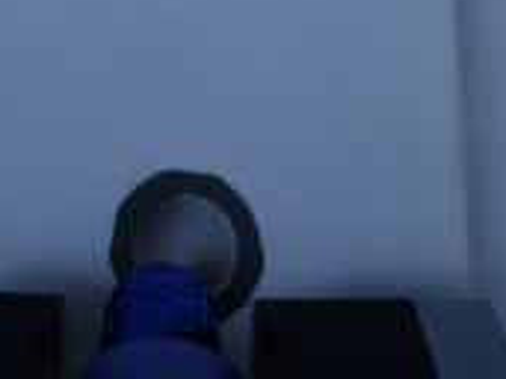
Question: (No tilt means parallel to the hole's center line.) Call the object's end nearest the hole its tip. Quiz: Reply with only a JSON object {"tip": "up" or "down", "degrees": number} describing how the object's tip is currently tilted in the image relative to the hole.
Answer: {"tip": "up", "degrees": 17}
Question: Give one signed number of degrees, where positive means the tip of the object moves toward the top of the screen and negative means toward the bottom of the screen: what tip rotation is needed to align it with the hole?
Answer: -17
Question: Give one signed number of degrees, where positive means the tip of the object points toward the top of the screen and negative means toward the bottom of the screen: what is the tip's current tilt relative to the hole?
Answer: 17
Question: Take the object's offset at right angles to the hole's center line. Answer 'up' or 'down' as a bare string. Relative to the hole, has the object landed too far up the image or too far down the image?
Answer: down
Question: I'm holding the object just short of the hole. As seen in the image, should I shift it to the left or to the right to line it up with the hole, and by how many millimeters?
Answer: To the right, 2.1 mm
